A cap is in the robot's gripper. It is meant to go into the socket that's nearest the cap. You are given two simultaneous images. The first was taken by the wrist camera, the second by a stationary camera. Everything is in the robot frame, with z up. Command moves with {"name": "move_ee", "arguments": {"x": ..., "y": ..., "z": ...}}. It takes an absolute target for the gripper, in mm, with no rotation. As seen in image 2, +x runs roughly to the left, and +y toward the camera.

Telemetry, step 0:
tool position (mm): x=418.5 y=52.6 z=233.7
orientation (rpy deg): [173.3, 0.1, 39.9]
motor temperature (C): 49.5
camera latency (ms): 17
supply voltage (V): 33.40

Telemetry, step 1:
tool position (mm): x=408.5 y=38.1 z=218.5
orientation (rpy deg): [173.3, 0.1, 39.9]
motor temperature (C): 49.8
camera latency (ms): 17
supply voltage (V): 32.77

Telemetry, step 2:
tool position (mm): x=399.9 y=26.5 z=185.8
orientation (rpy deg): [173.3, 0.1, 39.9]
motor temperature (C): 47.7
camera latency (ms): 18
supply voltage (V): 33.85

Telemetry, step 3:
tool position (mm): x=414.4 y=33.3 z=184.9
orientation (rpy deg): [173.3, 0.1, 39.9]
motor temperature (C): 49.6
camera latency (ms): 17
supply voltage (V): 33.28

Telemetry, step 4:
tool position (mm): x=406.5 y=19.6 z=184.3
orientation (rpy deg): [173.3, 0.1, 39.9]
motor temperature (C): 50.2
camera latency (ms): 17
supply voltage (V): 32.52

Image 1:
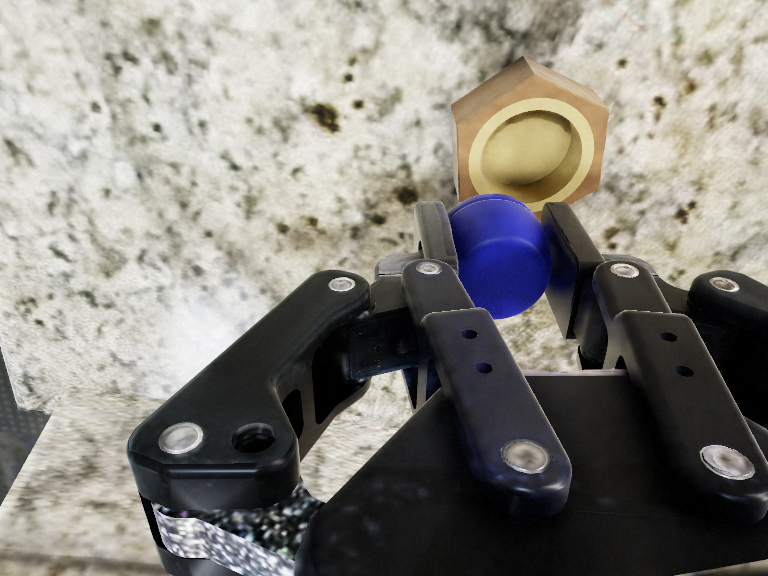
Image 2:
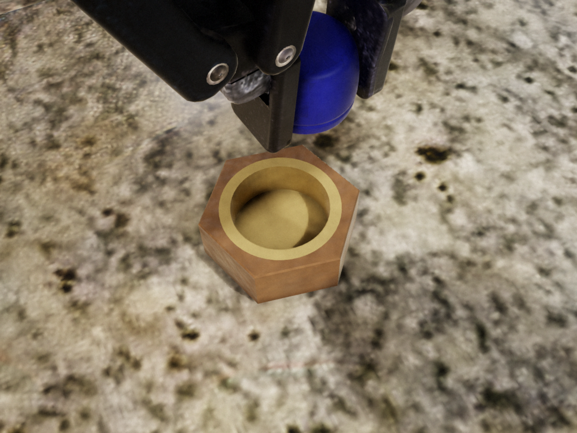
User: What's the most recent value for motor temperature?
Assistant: 50.2 C

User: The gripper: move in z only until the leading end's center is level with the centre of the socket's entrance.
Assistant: {"name": "move_ee", "arguments": {"x": 406.5, "y": 19.6, "z": 153.5}}
